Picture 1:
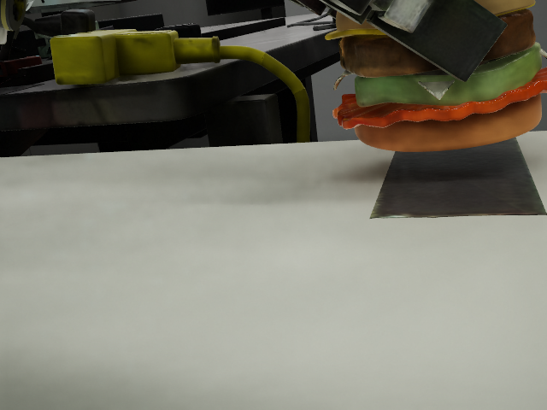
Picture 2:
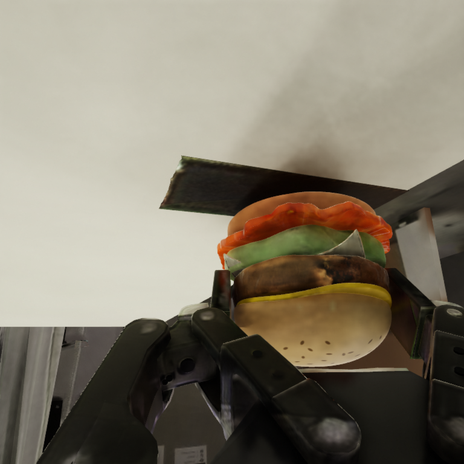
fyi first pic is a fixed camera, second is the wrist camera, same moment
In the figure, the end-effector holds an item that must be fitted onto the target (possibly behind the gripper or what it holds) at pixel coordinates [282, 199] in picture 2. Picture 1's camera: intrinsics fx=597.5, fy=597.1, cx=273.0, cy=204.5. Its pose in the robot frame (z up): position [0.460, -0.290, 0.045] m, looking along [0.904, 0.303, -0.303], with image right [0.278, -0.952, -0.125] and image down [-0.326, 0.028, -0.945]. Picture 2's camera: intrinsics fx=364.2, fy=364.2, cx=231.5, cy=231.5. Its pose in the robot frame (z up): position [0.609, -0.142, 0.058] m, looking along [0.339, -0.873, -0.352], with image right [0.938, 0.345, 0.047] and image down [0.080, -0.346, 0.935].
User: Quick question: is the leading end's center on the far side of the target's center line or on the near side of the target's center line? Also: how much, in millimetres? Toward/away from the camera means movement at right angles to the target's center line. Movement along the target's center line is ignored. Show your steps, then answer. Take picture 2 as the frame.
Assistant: Picture 2: leading end at [297, 224], target at [282, 199]
Picture 1: leading end at [444, 127], target at [455, 165]
Let g be the gap along the axis, d the offset away from picture 2's camera, and s the offset to the right in picture 2
s ≈ 6.1 mm
In picture 2 it looks 12.8 mm out along the axis: 0.91 g + 0.42 d - 0.01 s = 12.8
In picture 1 it looks -3.3 mm across the axis (right is positive): 0.86 d - 0.51 s = -3.3
Solving: g = 14.2 mm, d = -0.2 mm
=> 0.2 mm to the near side
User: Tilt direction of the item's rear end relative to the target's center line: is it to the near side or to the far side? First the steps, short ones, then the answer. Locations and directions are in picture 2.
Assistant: If it were straight, the item would be seen about 69° from end-on
It's seen about 66° from end-on
Its rear end leans 69 - 66 = 3° to the near side, so its leading end points to the far side
=> near side
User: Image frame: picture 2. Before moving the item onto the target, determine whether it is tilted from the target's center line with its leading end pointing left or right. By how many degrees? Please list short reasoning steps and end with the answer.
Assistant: Leading end at [297, 224]
50 mm back along its center line: [308, 331]
If it were straight, that would be at [310, 331]
The difference has a component of 1.4 px left
At about 2.36 px/mm, that's 1.4 / 2.36 = 0.6 mm
Its rear end leans asin(0.6 / 50) = 1° that way, so its leading end points right
=> 1° right
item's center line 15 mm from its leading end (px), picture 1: [441, 88]
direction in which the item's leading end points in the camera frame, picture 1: [0.17, 0.93, 0.32]
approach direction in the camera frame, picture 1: [0.12, 0.94, 0.30]
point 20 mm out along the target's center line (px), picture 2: [286, 237]
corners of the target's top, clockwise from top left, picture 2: [181, 155], [409, 190], [344, 227], [158, 209]
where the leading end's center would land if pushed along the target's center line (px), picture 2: [294, 198]
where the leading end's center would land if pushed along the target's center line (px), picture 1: [446, 162]
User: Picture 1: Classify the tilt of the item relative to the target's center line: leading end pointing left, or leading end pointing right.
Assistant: right
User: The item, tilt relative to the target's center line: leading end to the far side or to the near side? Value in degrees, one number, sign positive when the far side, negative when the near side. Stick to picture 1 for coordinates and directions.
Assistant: 2
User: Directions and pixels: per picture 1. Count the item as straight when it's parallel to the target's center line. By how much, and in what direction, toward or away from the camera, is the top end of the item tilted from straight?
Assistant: 2° toward the camera
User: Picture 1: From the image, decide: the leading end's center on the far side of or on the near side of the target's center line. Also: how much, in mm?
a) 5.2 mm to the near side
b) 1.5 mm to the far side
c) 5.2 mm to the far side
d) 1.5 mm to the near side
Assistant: c
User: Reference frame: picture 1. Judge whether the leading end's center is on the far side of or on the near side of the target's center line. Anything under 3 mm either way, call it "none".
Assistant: far side
